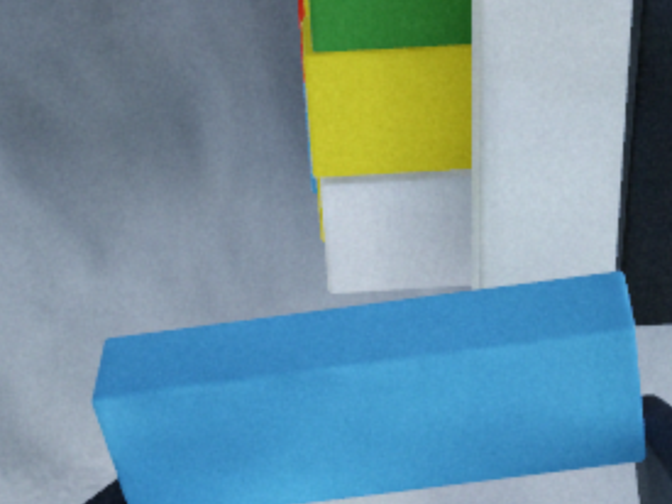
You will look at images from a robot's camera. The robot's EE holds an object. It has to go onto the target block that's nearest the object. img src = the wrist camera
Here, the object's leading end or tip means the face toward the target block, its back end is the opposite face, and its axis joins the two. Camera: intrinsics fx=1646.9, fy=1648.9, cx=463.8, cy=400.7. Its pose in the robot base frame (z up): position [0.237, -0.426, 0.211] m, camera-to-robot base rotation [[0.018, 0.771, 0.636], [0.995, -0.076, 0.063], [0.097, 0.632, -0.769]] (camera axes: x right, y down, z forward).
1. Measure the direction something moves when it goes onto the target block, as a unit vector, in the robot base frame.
[0.00, 0.00, -1.00]
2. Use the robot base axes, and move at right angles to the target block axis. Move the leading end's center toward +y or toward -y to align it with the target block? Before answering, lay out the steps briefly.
Move to the right ≈ 4.4 mm, along [-0.04, 1.00, 0.00]
Move away from the viewer ≈ -6.0 mm, along [1.00, 0.04, 0.00]
y: 4.4 × 1.0 + -6.0 × 0.04 = 4.2 mm
Answer: +y
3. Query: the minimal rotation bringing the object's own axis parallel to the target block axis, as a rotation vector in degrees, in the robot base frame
[-3, 1, 0]
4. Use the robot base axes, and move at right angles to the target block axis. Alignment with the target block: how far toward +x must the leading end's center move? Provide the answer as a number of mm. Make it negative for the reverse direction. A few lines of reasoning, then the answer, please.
Move to the right ≈ 4.4 mm, along [-0.04, 1.00, 0.00]
Move away from the viewer ≈ -6.0 mm, along [1.00, 0.04, 0.00]
x: 4.4 × -0.04 + -6.0 × 1.0 = -6.2 mm
Answer: -6.2
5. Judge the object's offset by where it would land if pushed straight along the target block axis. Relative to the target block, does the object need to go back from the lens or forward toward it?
Forward toward the lens, 6.0 mm.
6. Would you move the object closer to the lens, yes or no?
Yes
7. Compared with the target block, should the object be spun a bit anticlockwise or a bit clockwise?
clockwise
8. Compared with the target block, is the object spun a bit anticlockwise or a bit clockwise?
anticlockwise
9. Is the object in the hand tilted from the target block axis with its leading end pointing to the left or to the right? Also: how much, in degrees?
right, 3 deg
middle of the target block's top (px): (389, 115)
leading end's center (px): (375, 367)
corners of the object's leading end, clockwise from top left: (103, 335), (623, 267), (634, 398), (145, 460)
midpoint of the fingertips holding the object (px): (404, 477)
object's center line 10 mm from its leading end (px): (374, 431)
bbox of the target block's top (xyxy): [299, 44, 474, 182]
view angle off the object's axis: 37 deg
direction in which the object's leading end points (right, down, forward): [-0.04, -0.62, 0.78]
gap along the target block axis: 39.1 mm
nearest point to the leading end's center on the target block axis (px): (414, 314)
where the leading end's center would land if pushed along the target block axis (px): (356, 163)
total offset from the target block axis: 7.5 mm
